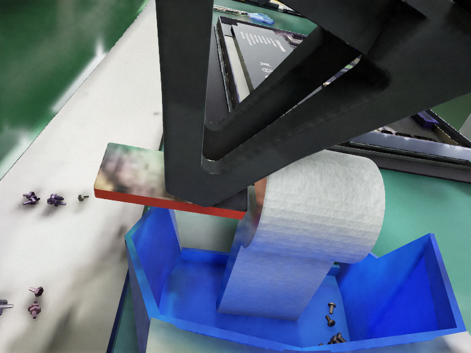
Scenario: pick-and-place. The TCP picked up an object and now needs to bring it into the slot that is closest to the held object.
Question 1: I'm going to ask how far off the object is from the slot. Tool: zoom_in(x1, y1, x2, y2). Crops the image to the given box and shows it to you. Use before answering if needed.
zoom_in(80, 90, 310, 320)
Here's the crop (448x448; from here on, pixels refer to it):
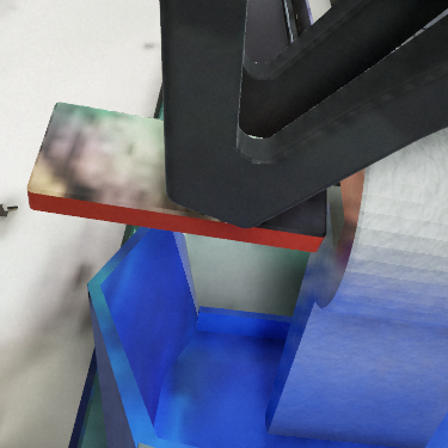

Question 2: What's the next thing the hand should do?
Roll the object 18° anticlockwise, as seen from its back end. Then slide it straight in.

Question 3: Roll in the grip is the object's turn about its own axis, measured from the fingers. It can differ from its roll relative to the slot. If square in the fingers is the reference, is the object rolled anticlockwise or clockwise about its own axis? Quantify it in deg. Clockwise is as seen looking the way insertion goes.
16° clockwise

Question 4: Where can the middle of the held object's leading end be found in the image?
(322, 199)

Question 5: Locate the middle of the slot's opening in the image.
(335, 200)

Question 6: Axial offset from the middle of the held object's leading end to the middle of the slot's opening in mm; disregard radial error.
2.2 mm

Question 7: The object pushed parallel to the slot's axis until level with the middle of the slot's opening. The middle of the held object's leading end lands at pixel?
(334, 201)
